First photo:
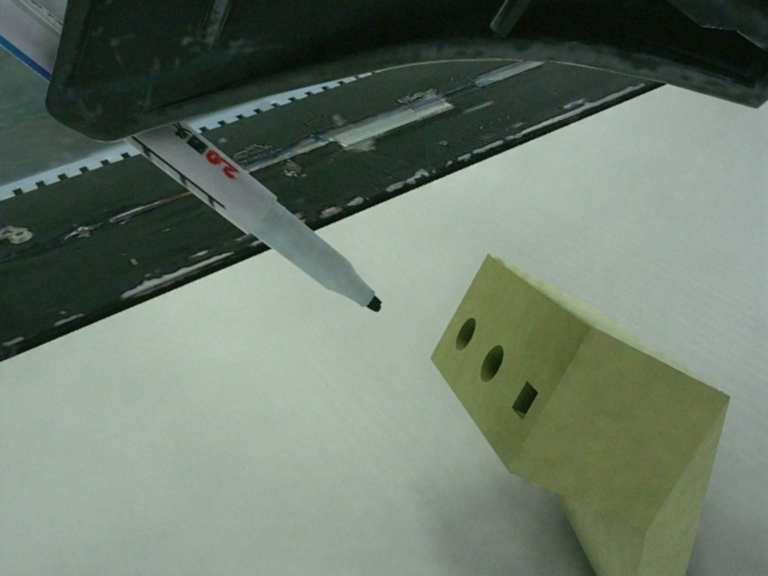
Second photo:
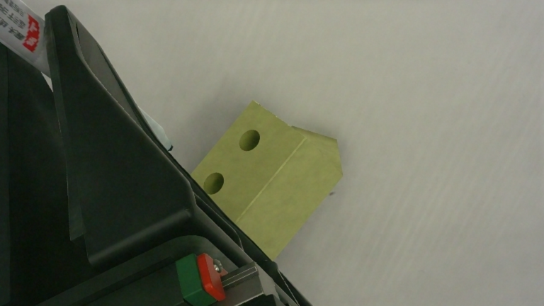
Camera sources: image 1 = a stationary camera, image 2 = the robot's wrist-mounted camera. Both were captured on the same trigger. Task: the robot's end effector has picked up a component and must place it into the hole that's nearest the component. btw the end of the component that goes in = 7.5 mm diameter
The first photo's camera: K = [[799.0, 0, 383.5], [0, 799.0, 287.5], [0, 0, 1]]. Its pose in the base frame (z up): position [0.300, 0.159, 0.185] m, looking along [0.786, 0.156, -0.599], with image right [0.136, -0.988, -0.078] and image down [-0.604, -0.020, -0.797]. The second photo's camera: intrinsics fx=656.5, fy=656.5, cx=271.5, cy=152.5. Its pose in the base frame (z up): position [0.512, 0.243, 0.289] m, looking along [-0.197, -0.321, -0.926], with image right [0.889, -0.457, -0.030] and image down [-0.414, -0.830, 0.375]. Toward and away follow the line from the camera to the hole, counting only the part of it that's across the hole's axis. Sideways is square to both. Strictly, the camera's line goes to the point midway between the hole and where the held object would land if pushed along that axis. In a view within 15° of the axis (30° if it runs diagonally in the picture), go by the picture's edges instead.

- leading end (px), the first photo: (382, 310)
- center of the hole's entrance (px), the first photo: (491, 363)
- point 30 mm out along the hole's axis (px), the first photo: (379, 310)
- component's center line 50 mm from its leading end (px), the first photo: (197, 164)
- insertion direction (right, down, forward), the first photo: [0.86, 0.42, 0.28]
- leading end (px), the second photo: (170, 149)
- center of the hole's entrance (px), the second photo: (213, 183)
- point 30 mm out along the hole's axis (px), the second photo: (167, 149)
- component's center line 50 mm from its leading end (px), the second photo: (93, 87)
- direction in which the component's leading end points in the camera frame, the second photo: [0.30, 0.35, 0.89]
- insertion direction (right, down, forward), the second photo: [0.47, 0.43, 0.77]
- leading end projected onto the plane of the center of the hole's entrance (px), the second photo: (215, 182)
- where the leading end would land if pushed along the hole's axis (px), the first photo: (491, 361)
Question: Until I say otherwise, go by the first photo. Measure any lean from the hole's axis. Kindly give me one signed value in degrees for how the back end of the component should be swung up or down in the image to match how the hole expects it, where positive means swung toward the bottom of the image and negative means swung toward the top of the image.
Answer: +12°
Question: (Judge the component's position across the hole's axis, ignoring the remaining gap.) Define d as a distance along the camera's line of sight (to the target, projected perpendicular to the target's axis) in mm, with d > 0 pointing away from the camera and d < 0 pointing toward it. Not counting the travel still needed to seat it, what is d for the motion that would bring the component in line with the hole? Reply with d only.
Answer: -1
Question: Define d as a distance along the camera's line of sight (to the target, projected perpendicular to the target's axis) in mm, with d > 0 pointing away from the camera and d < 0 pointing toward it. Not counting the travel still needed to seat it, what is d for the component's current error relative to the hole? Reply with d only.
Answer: 1
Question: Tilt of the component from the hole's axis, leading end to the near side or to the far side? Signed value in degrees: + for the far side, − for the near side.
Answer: 0
